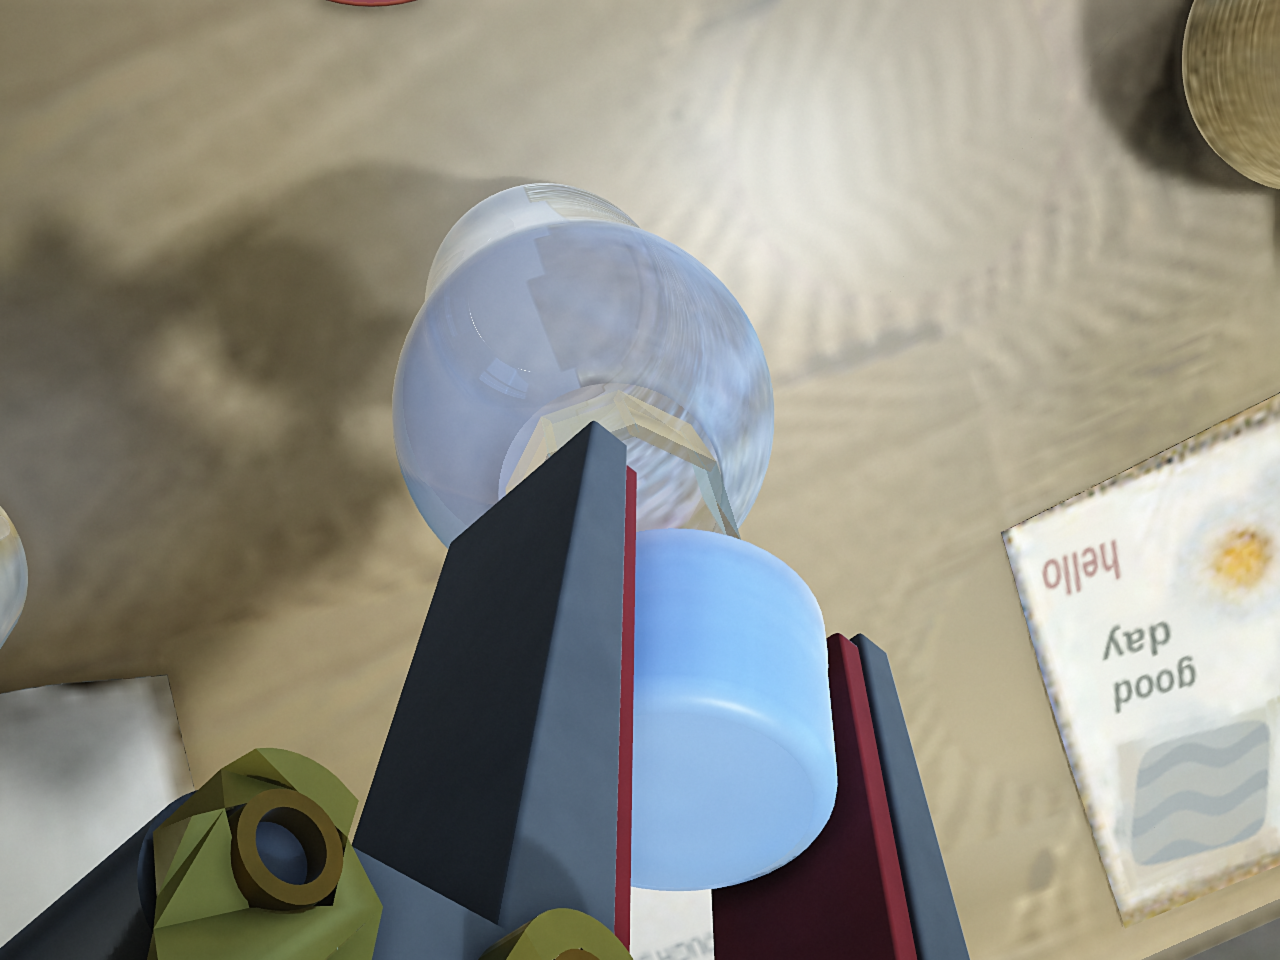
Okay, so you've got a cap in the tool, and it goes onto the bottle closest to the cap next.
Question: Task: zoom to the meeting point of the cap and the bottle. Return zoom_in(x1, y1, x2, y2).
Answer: zoom_in(320, 310, 950, 940)
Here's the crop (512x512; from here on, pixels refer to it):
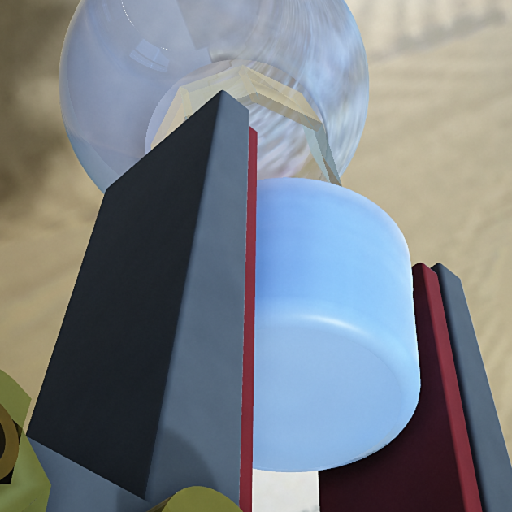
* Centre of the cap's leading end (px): [289, 263]
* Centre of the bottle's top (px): [249, 185]
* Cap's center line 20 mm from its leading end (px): [287, 385]
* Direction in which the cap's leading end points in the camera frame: [0.04, -0.62, 0.78]
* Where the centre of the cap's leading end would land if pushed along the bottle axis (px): [279, 238]
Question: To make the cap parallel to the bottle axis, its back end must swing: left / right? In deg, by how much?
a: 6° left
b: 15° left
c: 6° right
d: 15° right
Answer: d
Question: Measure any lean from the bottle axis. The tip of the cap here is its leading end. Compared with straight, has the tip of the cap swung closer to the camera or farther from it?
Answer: closer
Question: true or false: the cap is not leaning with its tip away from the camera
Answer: true
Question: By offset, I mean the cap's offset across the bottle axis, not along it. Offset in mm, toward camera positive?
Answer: -9 mm
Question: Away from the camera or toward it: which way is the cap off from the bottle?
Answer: away
